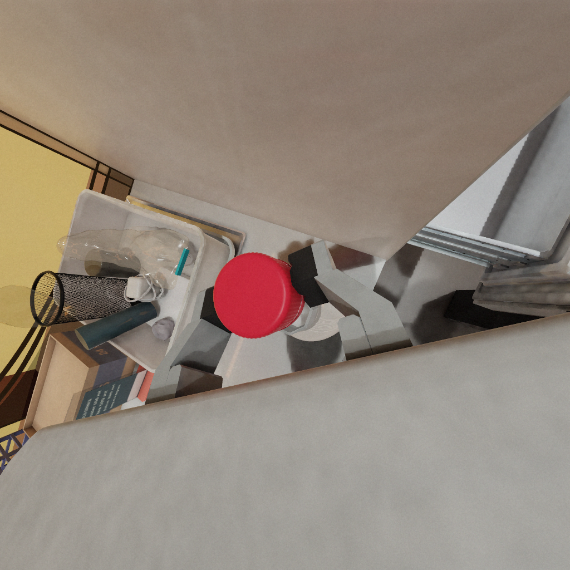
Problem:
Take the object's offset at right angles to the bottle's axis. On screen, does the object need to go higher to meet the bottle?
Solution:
No
